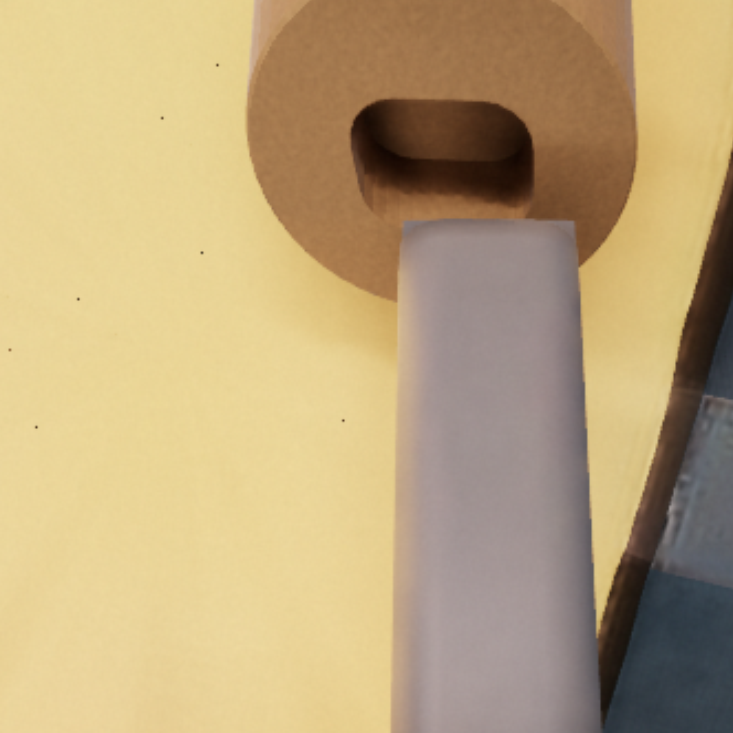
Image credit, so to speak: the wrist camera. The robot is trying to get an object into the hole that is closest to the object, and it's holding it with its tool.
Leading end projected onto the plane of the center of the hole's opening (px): [489, 176]
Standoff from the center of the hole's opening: 11.1 mm
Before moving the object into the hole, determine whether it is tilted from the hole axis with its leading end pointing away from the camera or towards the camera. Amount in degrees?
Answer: Away, 3°
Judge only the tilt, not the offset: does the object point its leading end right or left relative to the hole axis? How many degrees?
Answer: Left, 1°
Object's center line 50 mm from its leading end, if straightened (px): [488, 429]
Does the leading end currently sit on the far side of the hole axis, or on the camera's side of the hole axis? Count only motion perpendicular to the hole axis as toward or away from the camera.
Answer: Far side
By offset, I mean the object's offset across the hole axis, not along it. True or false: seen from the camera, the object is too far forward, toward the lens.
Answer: False
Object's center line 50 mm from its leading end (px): [492, 421]
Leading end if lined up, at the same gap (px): [443, 214]
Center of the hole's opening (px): [444, 170]
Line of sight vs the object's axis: 42°
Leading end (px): [489, 219]
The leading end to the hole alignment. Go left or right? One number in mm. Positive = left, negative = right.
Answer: 9.5
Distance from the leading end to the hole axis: 9.6 mm
